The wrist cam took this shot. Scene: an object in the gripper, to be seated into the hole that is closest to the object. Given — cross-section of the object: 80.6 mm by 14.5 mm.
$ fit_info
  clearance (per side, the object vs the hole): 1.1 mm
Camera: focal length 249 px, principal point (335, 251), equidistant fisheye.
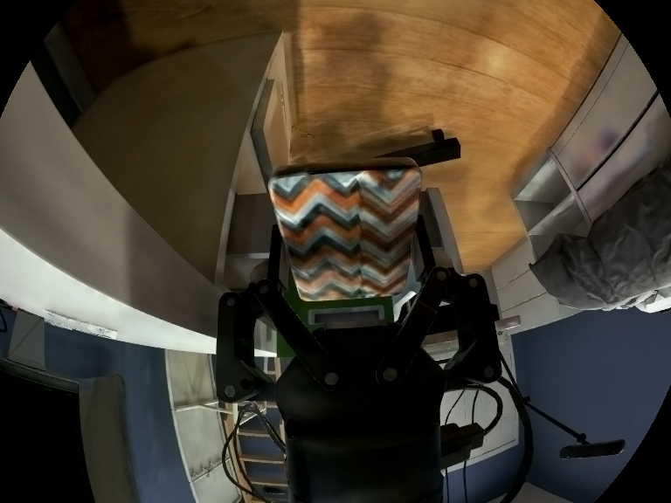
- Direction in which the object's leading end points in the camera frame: [0.08, 0.73, 0.68]
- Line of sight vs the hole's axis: 10°
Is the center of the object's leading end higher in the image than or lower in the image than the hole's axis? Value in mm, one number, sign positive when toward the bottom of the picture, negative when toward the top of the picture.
0.3
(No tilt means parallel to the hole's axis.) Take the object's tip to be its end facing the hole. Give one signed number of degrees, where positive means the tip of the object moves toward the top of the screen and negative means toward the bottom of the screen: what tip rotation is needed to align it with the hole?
22
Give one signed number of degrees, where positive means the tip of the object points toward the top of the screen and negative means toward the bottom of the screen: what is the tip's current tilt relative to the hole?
-22
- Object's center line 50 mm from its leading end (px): (349, 244)
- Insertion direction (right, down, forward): [0.08, 0.42, 0.90]
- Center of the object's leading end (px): (352, 292)
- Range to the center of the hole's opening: 29.5 cm
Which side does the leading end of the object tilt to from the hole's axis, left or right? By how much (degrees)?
Right, 1°
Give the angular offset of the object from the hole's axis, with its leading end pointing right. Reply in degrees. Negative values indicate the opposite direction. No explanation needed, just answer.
1
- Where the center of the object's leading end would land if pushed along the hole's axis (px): (353, 315)
